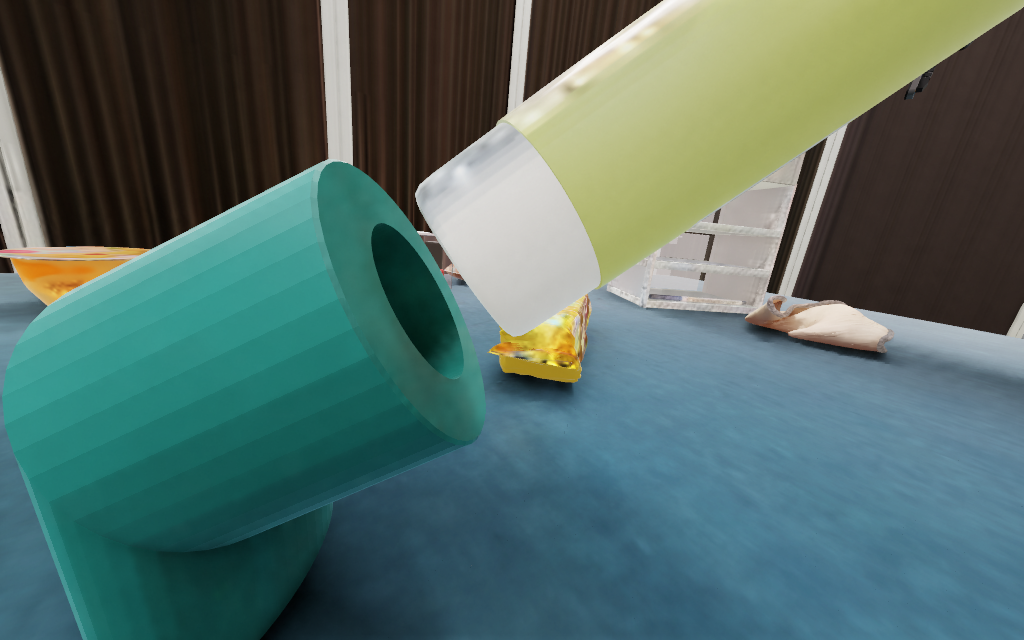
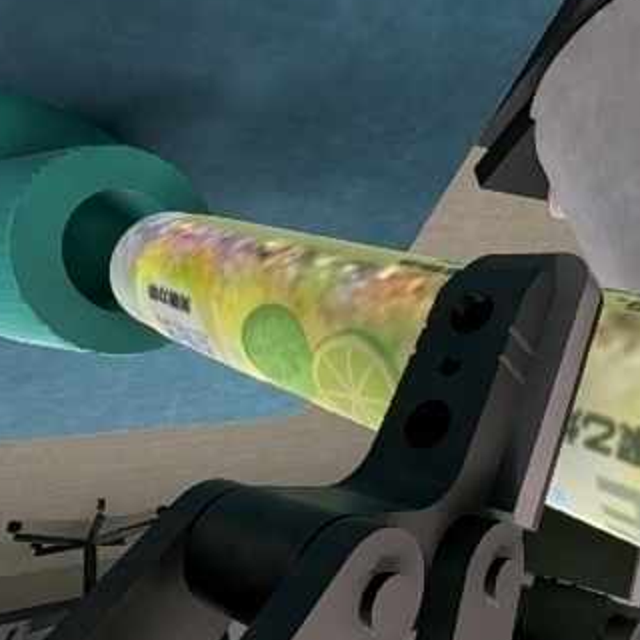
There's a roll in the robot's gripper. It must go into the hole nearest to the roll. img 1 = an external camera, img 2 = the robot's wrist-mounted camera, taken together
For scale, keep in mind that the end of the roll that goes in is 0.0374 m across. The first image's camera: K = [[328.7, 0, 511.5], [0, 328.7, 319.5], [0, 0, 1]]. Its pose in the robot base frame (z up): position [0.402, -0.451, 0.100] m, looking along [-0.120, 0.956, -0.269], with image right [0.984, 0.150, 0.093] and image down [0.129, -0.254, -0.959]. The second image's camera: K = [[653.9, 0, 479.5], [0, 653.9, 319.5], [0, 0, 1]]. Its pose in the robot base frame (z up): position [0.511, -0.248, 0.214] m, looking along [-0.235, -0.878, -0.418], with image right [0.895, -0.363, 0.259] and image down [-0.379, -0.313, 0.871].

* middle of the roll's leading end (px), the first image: (466, 268)
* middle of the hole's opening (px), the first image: (425, 302)
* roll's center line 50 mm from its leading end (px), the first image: (674, 126)
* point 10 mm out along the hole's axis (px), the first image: (463, 284)
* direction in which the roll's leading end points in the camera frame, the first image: [-0.83, 0.55, 0.05]
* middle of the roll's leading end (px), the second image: (169, 269)
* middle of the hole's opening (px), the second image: (128, 251)
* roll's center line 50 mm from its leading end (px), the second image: (257, 296)
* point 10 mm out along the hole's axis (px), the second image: (145, 251)
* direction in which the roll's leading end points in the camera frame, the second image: [-0.76, -0.19, 0.63]
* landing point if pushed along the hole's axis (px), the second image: (146, 269)
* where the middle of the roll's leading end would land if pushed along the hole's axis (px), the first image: (410, 294)

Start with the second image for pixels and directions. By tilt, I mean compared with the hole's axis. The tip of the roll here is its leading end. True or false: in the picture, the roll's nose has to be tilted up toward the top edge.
False

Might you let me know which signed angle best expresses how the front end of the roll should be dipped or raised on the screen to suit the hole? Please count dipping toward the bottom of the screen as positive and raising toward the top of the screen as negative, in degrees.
+7°

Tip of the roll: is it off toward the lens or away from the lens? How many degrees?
Away from the lens, 6°

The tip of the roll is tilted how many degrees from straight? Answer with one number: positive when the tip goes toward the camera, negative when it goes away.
-6°

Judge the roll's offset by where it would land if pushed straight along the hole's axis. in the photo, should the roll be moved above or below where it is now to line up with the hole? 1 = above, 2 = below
1

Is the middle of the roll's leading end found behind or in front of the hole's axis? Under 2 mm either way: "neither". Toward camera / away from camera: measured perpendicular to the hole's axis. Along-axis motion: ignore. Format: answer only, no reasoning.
behind

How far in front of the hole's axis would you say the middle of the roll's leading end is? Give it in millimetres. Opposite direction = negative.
-5.5

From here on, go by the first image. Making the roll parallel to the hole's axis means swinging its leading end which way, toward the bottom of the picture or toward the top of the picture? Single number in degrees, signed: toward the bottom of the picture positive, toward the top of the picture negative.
-9

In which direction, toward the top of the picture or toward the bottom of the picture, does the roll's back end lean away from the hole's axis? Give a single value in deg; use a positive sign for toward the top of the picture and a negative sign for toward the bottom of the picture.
9
